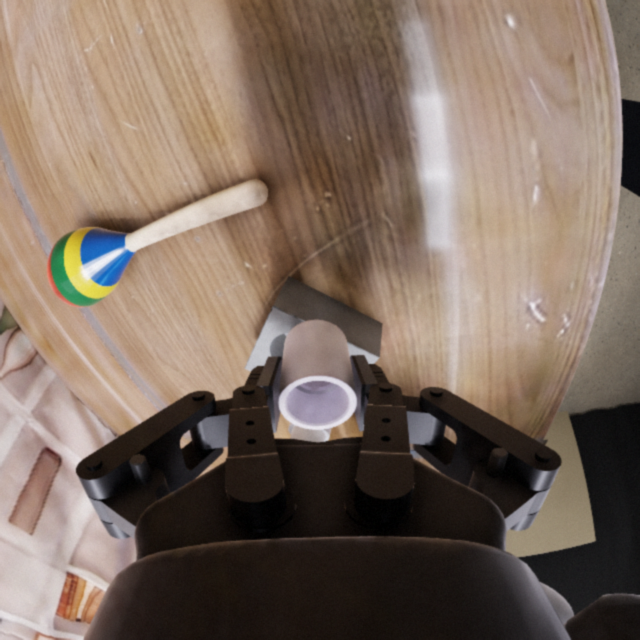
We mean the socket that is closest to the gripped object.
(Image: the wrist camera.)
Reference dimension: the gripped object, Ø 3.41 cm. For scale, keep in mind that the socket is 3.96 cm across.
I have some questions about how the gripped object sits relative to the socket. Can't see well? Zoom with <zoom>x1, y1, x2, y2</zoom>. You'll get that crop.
<zoom>200, 240, 480, 520</zoom>
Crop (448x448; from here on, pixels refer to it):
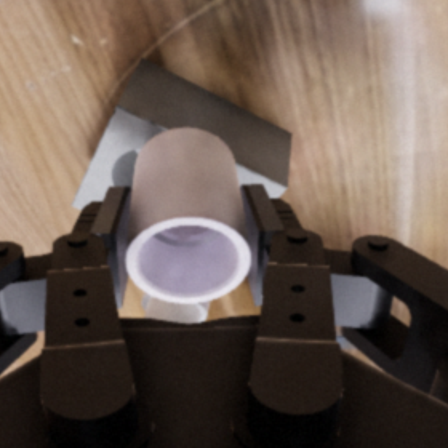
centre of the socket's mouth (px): (158, 185)
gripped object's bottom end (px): (185, 170)
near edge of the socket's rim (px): (169, 151)
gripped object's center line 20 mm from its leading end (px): (186, 208)
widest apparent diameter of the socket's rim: 99 px
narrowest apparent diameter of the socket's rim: 65 px
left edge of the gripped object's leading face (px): (136, 159)
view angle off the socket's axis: 49 deg
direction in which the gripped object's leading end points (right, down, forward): [-0.03, -0.51, 0.86]
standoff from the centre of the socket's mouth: 15.6 mm
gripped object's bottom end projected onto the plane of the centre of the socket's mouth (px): (194, 140)
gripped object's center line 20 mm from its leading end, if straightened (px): (171, 214)
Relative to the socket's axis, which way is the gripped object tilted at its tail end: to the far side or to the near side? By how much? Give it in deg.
near side, 13 deg
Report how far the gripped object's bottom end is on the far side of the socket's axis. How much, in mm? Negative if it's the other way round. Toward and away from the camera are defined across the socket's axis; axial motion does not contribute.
-29.4
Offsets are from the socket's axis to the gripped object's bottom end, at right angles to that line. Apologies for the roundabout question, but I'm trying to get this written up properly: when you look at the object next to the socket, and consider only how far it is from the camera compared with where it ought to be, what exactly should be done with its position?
Move it farther from the camera
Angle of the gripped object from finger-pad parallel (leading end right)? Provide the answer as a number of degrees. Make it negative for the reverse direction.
-1
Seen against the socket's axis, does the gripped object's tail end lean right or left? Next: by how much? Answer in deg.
right, 10 deg
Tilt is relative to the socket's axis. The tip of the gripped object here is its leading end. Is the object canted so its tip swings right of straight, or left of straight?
Left
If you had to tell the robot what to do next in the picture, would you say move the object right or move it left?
I'd say move it left.
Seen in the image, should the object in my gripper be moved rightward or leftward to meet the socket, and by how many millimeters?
Leftward, 7.4 mm
